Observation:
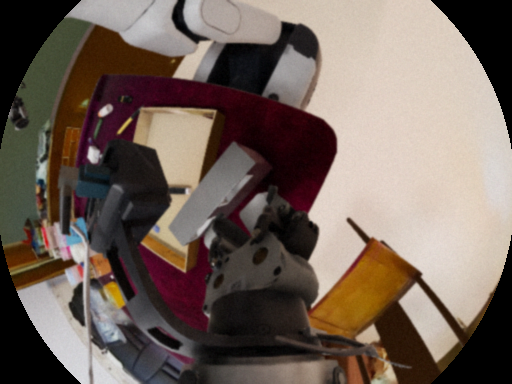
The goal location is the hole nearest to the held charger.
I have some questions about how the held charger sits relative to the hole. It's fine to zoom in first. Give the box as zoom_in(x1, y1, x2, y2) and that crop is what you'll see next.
zoom_in(200, 120, 300, 220)
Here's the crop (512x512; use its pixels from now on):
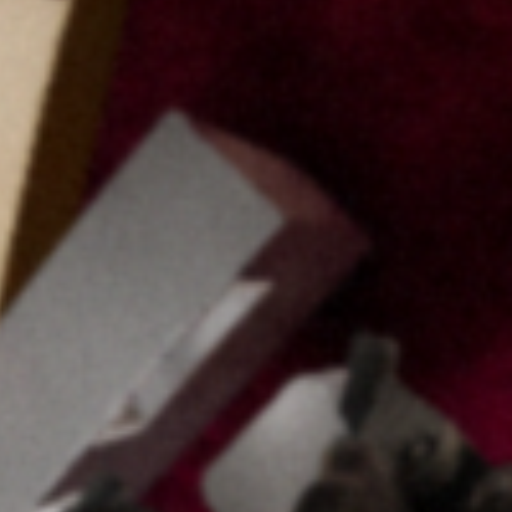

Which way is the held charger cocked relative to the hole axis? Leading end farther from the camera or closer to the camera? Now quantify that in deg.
farther, 10°

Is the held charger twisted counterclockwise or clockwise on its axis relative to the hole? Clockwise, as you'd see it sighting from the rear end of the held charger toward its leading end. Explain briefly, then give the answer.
Across its leading end, its midline runs from (228, 470) to (330, 366)
Matched to the hole, that would run from (214, 472) to (343, 366)
So it's rolled about 16° counterclockwise
Final answer: counterclockwise

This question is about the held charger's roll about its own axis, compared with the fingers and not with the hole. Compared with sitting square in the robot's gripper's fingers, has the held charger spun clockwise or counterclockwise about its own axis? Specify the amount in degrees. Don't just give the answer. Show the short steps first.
Across its leading end, its midline runs from (228, 470) to (330, 366)
Square in the fingers, that would run from (214, 472) to (343, 366)
So it's rolled about 17° counterclockwise
Final answer: counterclockwise, 17°

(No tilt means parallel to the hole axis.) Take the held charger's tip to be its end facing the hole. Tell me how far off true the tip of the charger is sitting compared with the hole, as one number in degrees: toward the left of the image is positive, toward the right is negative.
-10°

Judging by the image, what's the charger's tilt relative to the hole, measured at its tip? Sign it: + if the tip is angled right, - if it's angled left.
10°
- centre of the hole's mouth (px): (183, 362)
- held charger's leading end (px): (277, 420)
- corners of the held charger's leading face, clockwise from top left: (300, 370), (358, 361), (257, 462), (197, 478)
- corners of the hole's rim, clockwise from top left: (227, 293), (261, 292), (146, 420), (103, 434)
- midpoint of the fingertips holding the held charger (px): (279, 455)
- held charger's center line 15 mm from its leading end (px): (312, 474)
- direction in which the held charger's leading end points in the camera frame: [-0.53, -0.78, 0.33]
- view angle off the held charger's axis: 73°
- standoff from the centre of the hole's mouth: 26.3 mm
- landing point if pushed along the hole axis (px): (199, 340)
